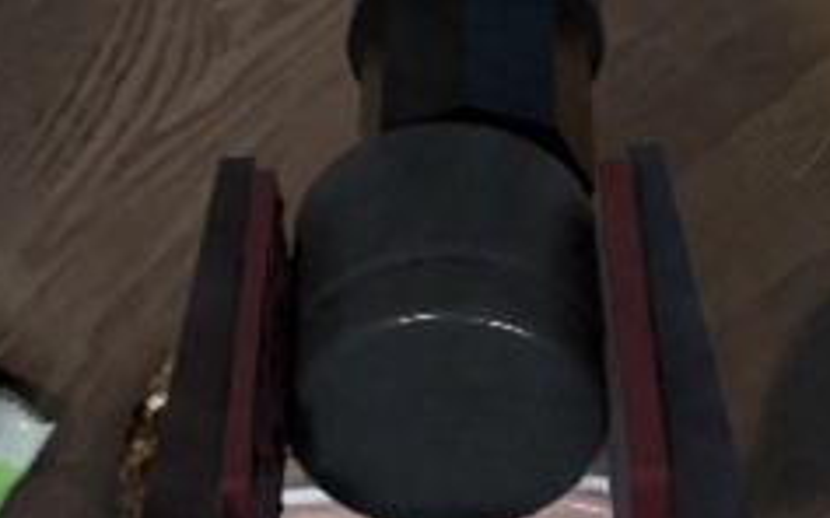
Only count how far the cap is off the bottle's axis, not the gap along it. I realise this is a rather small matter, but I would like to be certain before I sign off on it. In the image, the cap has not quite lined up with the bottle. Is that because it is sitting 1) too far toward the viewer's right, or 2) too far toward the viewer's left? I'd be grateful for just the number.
2
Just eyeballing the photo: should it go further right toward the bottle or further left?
It should go further right.
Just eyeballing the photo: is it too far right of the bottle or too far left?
It's too far left.
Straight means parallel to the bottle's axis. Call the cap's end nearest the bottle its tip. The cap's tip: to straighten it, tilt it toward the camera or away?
Toward, by 7°.
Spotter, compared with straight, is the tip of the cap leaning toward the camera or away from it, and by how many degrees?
Away from the camera, 7°
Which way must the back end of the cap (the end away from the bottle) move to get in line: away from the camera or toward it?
Away from the camera
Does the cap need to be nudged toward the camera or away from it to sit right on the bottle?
Away from it
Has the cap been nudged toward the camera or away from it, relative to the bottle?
Toward it
